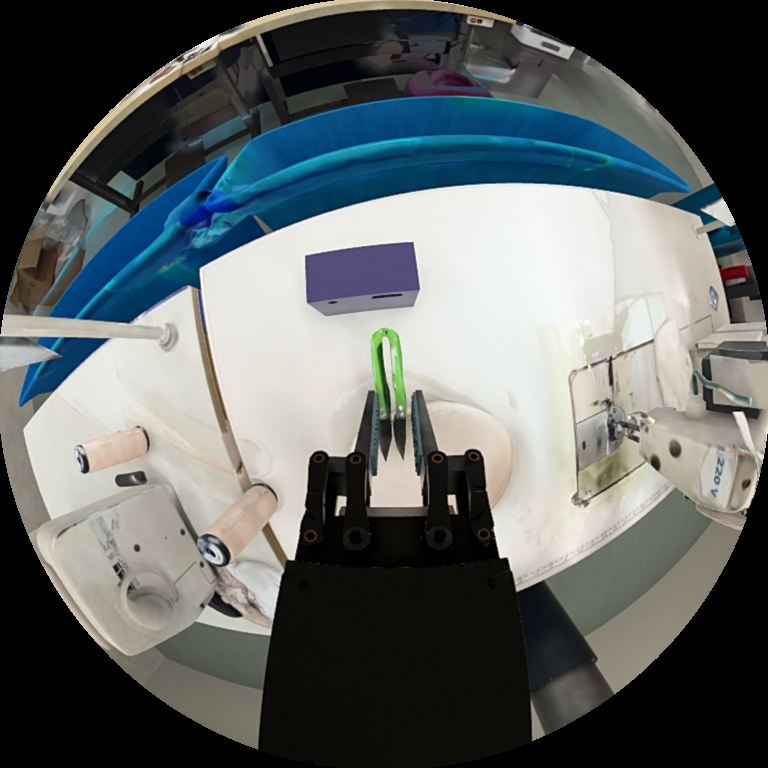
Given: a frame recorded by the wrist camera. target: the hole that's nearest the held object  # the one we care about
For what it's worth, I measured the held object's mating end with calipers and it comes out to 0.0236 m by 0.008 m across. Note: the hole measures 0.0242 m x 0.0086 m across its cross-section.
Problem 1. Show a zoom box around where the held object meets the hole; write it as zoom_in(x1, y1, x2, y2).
zoom_in(300, 220, 510, 430)
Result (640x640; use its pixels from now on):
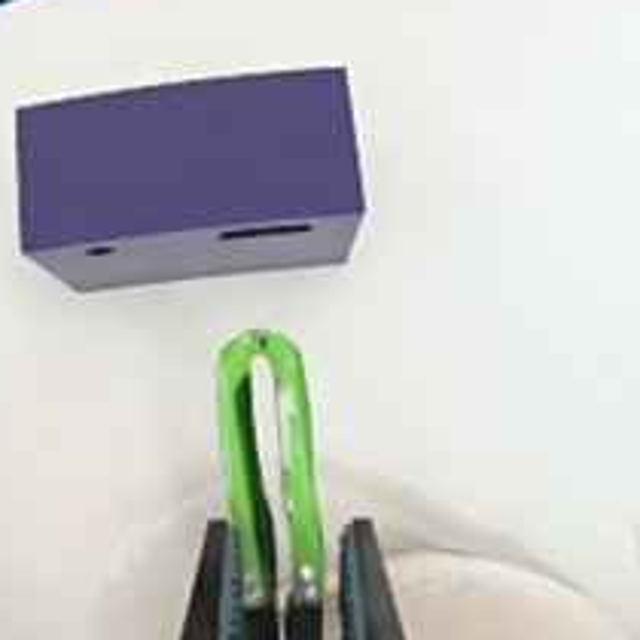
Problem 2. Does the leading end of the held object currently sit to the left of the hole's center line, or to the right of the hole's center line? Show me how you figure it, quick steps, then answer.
Leading end at (255, 329), hole at (265, 231)
Gap along the axis ≈ 25.6 mm
Pushed straight in, it lands at (245, 231)
Its miss has a component of 19.7 px left
Scale that way ≈ 3.94 px/mm
Offset = 19.7 / 3.94 = 5.0 mm
=> Left
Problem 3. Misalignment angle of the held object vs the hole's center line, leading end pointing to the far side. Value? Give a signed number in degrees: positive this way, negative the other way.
0
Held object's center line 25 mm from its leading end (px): (265, 429)
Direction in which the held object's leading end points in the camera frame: [-0.10, -0.99, -0.07]
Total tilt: 0°
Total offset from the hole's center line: 5.6 mm
